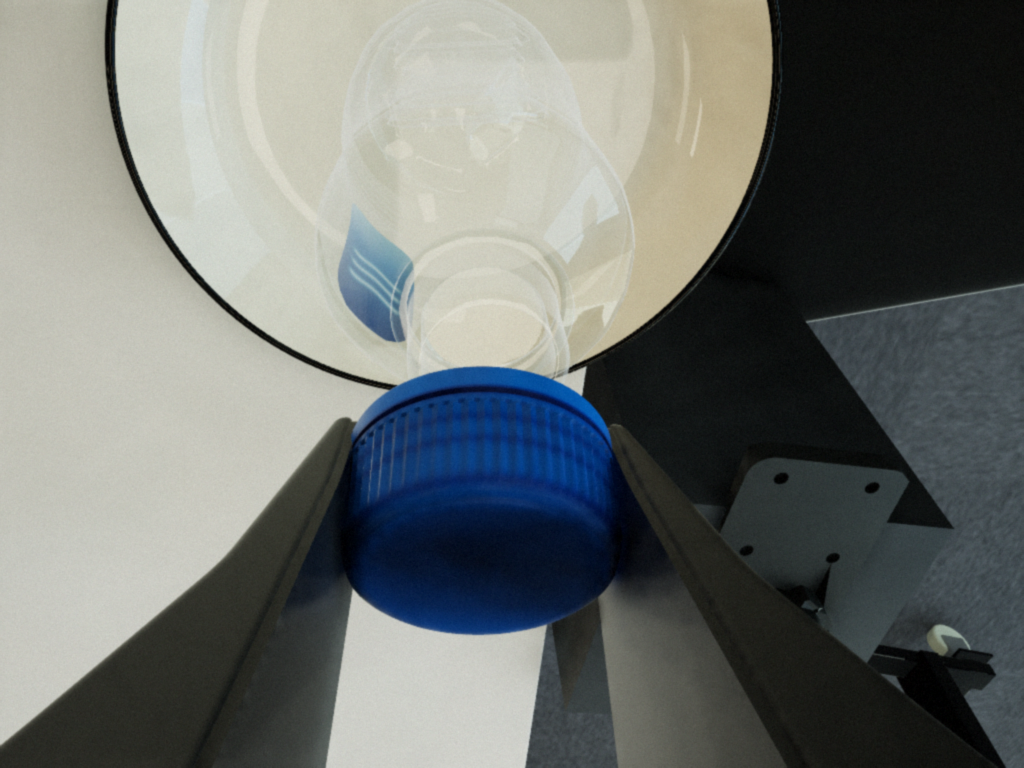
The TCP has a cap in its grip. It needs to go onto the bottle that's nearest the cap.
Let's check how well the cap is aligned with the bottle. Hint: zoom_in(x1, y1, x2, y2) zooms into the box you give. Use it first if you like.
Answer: zoom_in(270, 170, 860, 760)
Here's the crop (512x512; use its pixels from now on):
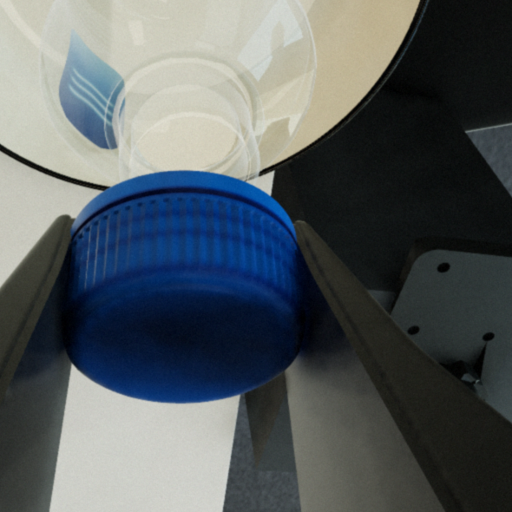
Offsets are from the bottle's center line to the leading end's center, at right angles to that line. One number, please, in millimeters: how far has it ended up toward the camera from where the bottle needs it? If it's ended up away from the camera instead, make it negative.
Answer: +9.9 mm
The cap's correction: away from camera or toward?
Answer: Away from the camera.
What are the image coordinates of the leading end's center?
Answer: (183, 248)
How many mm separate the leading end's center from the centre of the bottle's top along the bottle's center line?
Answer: 34.9 mm
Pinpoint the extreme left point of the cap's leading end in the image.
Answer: (70, 254)
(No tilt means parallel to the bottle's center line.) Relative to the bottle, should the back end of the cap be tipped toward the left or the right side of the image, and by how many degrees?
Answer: Toward the right side, 4 degrees
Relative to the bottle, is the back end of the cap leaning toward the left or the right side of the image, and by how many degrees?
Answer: Toward the left side, 4 degrees
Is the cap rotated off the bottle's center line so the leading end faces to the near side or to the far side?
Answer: Near side
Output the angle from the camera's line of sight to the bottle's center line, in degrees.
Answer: 33°
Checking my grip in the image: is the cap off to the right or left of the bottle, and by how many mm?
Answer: Left, 2.4 mm
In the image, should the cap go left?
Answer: No
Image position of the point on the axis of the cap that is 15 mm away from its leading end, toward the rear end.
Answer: (183, 340)
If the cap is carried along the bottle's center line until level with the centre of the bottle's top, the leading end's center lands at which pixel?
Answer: (172, 125)
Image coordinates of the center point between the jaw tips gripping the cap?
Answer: (176, 233)
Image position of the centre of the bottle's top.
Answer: (189, 169)
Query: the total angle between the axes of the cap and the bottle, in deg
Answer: 13°
